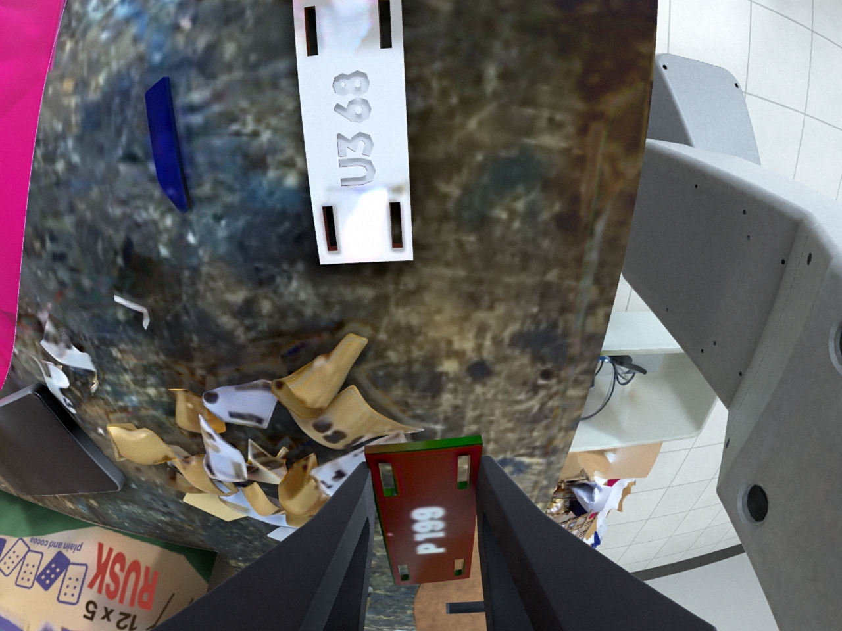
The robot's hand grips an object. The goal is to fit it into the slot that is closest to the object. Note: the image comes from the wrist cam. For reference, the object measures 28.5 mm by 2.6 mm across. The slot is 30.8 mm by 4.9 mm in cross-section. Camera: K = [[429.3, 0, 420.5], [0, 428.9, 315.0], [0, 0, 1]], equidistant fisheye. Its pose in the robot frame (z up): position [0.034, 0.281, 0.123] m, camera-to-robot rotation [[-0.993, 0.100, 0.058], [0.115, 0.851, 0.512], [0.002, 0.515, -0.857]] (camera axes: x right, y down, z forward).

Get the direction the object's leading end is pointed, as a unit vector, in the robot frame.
[0.07, 1.00, 0.00]
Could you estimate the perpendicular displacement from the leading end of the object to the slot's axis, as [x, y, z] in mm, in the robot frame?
[-21.7, 1.2, 4.5]
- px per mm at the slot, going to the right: 2.4
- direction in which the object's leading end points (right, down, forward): [0.04, 0.86, 0.51]
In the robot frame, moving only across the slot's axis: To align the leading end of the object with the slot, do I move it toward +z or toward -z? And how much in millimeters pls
+z, 4.5 mm
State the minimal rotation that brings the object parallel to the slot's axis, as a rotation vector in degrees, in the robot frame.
[0, 0, 1]
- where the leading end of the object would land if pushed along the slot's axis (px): (434, 600)
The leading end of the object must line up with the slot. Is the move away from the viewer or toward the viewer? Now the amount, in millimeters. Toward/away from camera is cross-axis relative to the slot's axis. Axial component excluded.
toward, 2.7 mm
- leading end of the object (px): (431, 579)
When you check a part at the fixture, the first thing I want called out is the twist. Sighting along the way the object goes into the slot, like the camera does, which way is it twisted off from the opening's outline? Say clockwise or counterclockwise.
counterclockwise
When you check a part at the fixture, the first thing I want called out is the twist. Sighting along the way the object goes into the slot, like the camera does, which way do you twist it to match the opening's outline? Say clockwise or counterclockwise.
clockwise
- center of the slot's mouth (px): (486, 606)
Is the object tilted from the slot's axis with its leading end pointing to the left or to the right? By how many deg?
left, 0.9°
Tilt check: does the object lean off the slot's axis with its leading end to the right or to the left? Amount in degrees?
left, 0.9°
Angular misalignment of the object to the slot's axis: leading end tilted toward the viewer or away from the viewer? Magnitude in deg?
toward, 0.2°
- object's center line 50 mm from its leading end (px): (427, 511)
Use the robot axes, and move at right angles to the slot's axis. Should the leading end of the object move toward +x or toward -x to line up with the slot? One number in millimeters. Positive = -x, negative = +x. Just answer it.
21.7
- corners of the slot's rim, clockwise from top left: (449, 603), (522, 598), (523, 608), (449, 613)
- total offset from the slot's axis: 22.1 mm
